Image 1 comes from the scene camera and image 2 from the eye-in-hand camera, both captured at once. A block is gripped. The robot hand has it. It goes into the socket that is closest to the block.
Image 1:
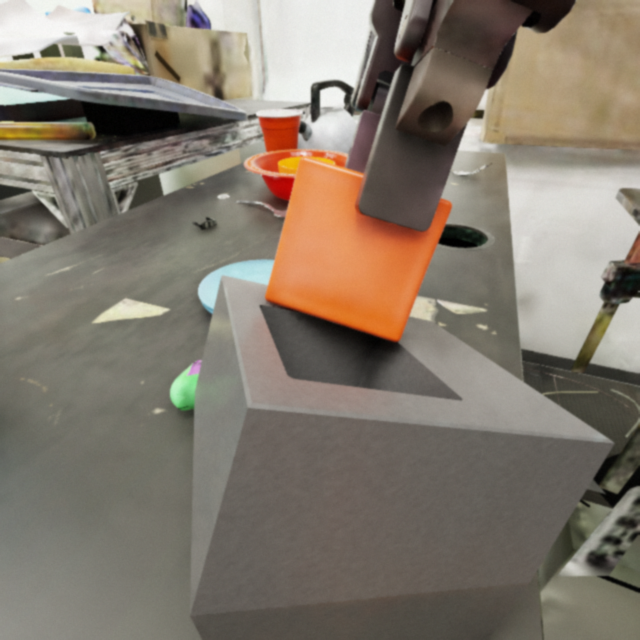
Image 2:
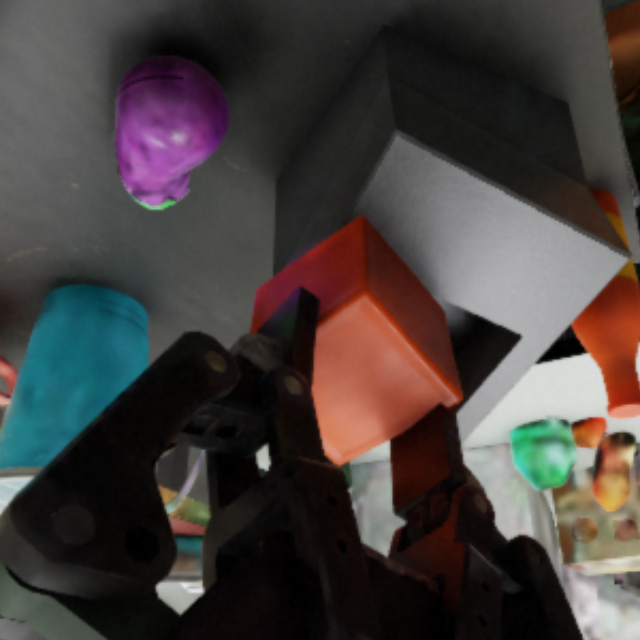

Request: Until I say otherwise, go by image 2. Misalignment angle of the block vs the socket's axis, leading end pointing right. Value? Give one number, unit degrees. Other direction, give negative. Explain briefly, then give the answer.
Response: Leading end at (350, 300)
30 mm back along its center line: (350, 355)
If it were straight, that would be at (351, 355)
The difference has a component of 1.1 px left
At about 3.31 px/mm, that's 1.1 / 3.31 = 0.3 mm
Its tail end leans asin(0.3 / 30) = 1° that way, so its leading end points right
=> 1

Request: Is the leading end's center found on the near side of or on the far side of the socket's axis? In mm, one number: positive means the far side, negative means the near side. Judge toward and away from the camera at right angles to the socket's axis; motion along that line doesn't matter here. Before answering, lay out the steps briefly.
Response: Image 2: leading end at (350, 300), socket at (430, 357)
Image 1: leading end at (335, 307), socket at (348, 346)
Let g be the gap along the axis, d the offset away from image 2's camera, and s the offset to the right in image 2
s ≈ -25.7 mm
In image 2 it looks -23.2 mm out along the axis: 0.63 g + 0.77 d + 0.07 s = -23.2
In image 1 it looks 12.4 mm out along the axis: 0.95 g - 0.28 d - 0.15 s = 12.4
Solving: g = 0.6 mm, d = -28.3 mm
=> -28.3

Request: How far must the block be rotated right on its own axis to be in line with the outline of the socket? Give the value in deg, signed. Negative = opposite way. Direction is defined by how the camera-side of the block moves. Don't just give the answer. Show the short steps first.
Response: Across its leading end, its midline runs from (299, 333) to (407, 263)
Matched to the socket, that would run from (320, 347) to (384, 246)
So it's rolled about 24° right
=> -24

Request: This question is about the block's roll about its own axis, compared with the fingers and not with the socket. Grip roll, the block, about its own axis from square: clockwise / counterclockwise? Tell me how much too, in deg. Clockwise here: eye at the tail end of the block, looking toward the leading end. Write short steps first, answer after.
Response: Across its leading end, its midline runs from (299, 333) to (407, 263)
Square in the fingers, that would run from (309, 341) to (397, 254)
So it's rolled about 12° clockwise
=> clockwise, 12 degrees
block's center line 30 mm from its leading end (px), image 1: (360, 229)
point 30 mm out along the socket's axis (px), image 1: (384, 244)
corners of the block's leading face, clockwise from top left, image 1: (262, 301), (290, 280), (389, 311), (399, 344)
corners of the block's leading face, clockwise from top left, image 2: (253, 288), (363, 210), (446, 311), (340, 374)
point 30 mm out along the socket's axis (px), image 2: (439, 415)
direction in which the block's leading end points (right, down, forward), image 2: [0.02, -0.63, 0.78]
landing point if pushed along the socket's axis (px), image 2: (350, 299)
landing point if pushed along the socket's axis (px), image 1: (335, 309)

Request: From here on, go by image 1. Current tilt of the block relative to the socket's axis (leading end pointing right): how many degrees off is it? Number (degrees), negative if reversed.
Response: 0
